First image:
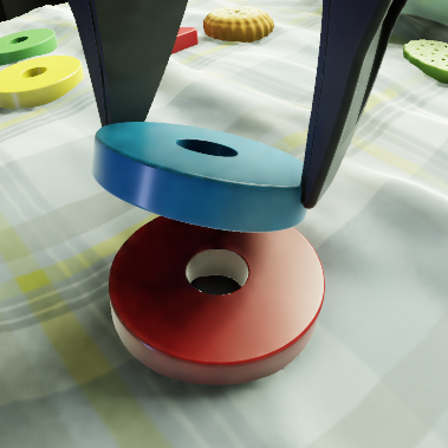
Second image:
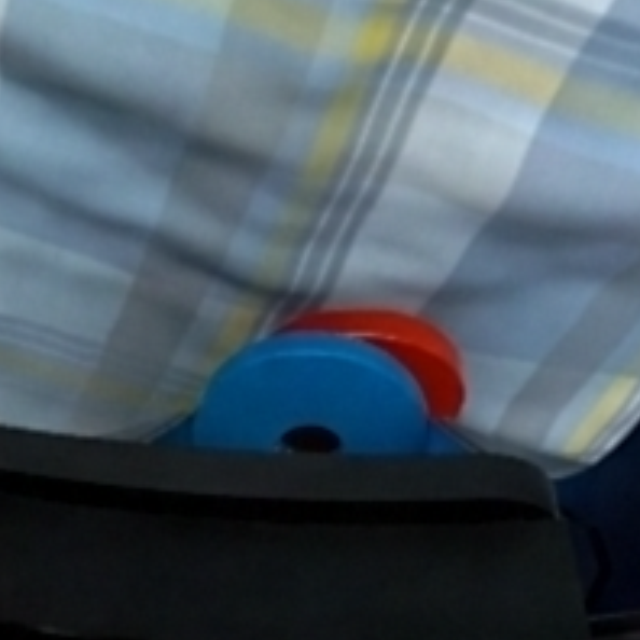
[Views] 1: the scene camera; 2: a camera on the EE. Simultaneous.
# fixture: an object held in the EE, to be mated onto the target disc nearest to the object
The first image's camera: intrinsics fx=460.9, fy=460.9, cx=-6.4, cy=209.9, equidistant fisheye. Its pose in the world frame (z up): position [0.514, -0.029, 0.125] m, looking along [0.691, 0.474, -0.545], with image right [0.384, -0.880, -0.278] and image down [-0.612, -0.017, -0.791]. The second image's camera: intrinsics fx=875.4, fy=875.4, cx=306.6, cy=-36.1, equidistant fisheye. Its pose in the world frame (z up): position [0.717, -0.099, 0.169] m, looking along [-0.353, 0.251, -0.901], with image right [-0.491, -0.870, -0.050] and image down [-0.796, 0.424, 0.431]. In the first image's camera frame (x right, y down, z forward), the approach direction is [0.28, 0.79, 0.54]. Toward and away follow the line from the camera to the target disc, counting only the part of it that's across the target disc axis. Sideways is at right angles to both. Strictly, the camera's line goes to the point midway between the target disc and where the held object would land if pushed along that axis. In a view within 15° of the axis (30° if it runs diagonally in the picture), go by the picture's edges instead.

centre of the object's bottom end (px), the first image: (199, 186)
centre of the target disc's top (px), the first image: (217, 270)
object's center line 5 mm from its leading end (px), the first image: (204, 162)
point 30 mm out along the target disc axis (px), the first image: (218, 135)
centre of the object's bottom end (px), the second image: (311, 429)
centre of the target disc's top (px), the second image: (357, 402)
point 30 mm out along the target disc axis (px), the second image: (355, 526)
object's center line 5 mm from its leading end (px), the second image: (310, 444)
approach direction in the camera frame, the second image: [0.05, -0.43, 0.90]
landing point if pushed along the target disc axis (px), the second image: (314, 380)
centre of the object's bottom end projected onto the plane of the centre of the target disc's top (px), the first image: (200, 233)
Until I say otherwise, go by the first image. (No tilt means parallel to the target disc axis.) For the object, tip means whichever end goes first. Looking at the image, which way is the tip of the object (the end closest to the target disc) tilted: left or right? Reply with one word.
left
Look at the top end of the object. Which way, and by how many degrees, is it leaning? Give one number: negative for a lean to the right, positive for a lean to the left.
-12.3°
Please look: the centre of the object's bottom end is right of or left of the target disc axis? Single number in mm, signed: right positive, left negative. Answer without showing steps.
-3.8
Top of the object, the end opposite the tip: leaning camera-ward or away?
Away
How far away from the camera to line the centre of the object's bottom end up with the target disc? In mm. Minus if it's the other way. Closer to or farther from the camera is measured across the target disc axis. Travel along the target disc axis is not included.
-11.2
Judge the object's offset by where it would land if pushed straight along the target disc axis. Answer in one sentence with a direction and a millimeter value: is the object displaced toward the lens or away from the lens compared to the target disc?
It is displaced 11.2 mm away from the lens.
